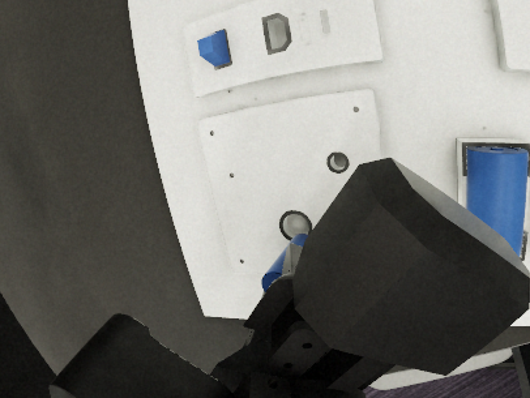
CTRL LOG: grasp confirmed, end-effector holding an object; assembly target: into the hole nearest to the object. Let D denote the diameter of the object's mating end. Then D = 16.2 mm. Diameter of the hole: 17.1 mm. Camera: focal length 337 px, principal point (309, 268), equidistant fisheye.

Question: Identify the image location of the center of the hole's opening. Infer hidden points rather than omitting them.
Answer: (295, 227)
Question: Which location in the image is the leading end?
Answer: (303, 244)
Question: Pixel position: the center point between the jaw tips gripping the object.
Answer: (289, 261)
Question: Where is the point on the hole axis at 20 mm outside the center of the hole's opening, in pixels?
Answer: (284, 239)
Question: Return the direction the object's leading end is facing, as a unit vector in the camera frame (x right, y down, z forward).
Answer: [0.27, -0.47, 0.84]
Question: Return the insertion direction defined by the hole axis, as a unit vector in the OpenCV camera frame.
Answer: [0.28, -0.47, 0.84]
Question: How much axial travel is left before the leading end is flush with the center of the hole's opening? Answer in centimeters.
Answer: 0.30 cm
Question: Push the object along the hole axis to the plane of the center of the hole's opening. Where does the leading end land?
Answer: (305, 243)
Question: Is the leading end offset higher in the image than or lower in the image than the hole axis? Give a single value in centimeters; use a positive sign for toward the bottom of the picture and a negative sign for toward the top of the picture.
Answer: 1.03
